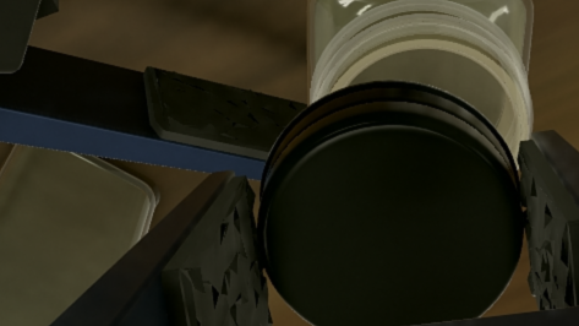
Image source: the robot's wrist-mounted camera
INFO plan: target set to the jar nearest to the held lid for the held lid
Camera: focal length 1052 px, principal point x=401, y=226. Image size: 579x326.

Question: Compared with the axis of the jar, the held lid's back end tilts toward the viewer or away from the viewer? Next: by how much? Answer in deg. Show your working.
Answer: Leading end at x=390, y=201
10 mm back along its center line: x=390, y=231
If it were straight, that would be at x=392, y=236
The difference has a component of 5.0 px toward the viewer
At about 5.51 px/mm, that's 5.0 / 5.51 = 0.9 mm
Its back end leans asin(0.9 / 10) = 5° that way, so its leading end points away from the viewer
So: 5 deg toward
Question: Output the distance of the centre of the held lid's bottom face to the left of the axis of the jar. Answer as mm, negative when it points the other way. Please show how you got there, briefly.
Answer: Leading end at x=390, y=201, jar at x=423, y=137
Gap along the axis ≈ 12.3 mm
Pushed straight on, it lands at x=388, y=163
Its miss has a component of 37.4 px to the left
Scale that way ≈ 5.96 px/mm
Offset = 37.4 / 5.96 = 6.3 mm
So: 6.3
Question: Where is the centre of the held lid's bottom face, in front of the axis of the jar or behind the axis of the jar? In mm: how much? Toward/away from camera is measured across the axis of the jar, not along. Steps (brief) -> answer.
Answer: Leading end at x=390, y=201, jar at x=423, y=137
Gap along the axis ≈ 12.3 mm
Pushed straight on, it lands at x=388, y=163
Its miss has a component of 22.9 px away from the viewer
Scale that way ≈ 5.22 px/mm
Offset = 22.9 / 5.22 = 4.4 mm
So: 4.4 mm behind
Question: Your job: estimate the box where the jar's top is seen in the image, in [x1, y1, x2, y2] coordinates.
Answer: [316, 37, 530, 226]
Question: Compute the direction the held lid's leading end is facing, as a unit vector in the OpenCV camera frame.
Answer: [-0.01, -0.47, 0.88]
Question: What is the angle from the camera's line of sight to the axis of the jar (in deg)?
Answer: 29
